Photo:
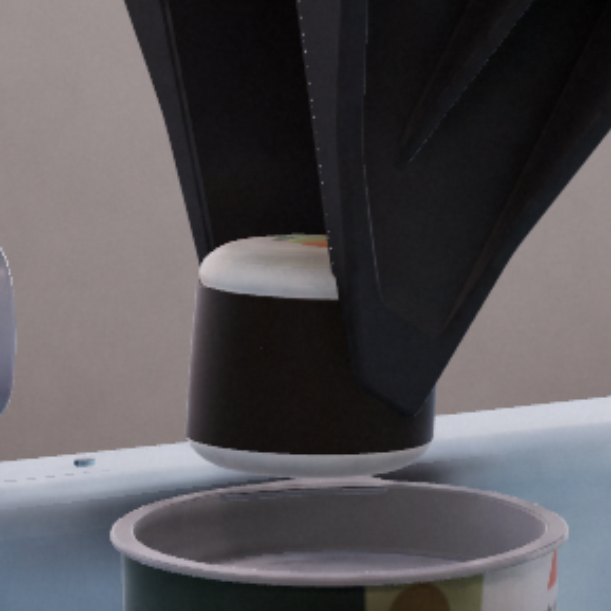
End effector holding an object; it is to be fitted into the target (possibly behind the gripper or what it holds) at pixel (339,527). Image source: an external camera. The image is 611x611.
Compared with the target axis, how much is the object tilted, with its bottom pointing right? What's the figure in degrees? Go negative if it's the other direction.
-3.3
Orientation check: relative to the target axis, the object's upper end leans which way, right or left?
Right
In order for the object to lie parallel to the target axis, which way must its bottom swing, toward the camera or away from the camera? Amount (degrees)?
Away, 2.5 deg
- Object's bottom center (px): (307, 469)
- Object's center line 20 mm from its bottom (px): (313, 331)
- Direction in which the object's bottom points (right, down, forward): [-0.05, 0.97, 0.22]
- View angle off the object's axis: 81.3 deg
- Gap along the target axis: 9.0 mm
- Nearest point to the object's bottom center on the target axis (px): (339, 466)
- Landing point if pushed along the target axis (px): (308, 529)
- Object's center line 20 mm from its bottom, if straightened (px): (305, 332)
